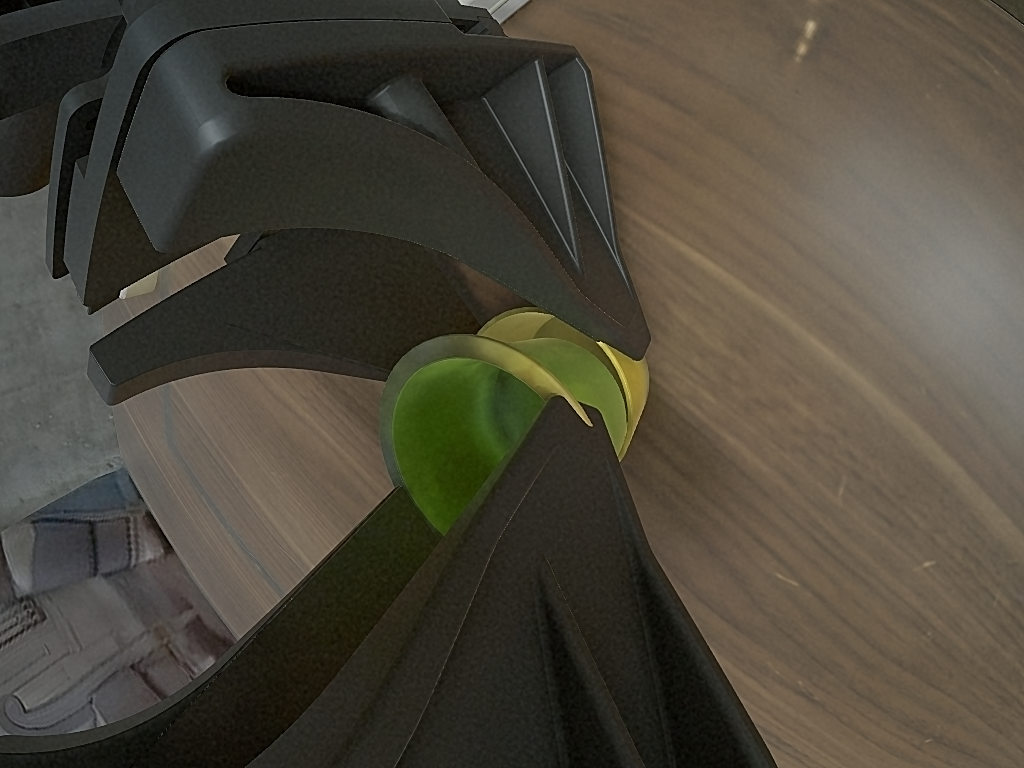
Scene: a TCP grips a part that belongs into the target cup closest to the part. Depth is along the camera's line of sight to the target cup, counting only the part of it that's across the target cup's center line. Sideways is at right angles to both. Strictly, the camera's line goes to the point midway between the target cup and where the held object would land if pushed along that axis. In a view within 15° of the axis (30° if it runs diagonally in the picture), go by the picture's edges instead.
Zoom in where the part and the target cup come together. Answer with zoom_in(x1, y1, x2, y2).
zoom_in(340, 200, 750, 610)
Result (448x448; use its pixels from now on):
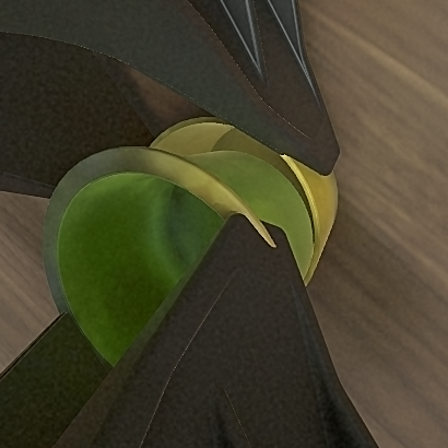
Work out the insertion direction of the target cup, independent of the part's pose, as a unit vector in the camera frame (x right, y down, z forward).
[0.53, -0.29, 0.79]
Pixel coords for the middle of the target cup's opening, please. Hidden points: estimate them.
[218, 223]
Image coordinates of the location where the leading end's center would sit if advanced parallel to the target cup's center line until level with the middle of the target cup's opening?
[237, 229]
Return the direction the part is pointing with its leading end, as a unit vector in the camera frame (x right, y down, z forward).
[0.52, -0.31, 0.80]
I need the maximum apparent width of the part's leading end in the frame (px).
165 px
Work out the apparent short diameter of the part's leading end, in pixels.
136 px
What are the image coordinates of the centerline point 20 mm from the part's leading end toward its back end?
[192, 263]
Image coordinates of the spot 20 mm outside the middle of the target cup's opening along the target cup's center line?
[171, 254]
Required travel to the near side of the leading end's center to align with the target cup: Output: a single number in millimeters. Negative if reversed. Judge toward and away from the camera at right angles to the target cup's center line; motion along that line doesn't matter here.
-3.7
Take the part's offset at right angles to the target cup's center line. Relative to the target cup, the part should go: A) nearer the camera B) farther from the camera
B
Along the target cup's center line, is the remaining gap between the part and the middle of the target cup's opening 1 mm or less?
Yes
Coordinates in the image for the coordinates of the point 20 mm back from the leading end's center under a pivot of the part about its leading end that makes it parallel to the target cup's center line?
[190, 262]
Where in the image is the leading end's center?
[235, 230]
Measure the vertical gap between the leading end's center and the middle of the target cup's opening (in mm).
0.7 mm
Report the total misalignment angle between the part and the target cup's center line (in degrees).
1°
